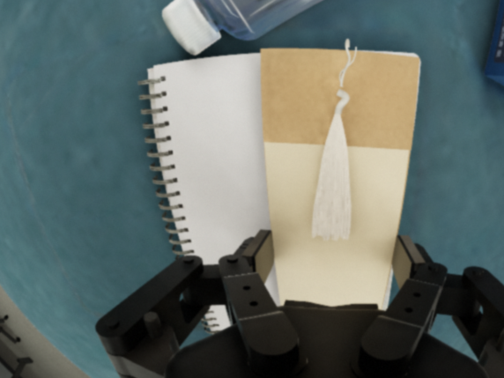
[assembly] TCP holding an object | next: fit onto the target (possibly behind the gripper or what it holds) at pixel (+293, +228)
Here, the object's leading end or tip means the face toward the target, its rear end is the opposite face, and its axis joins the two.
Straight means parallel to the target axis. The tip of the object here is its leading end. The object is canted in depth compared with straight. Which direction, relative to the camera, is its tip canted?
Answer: Toward the camera
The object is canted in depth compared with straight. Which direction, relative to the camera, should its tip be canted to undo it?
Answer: Away from the camera
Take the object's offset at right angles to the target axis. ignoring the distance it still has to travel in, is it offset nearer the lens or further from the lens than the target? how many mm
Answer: further from the lens, 3 mm
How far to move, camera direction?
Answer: 3 mm toward the camera.
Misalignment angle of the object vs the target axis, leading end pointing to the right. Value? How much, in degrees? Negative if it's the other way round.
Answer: +13
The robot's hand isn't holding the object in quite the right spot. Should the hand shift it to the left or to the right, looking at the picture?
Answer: It should shift it to the left.
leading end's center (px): x=333, y=247
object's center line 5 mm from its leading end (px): x=333, y=252
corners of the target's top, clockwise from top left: x=153, y=59, x=419, y=54, x=387, y=321, x=212, y=335
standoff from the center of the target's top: 23 mm
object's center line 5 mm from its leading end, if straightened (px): x=335, y=252
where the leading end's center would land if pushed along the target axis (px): x=327, y=226
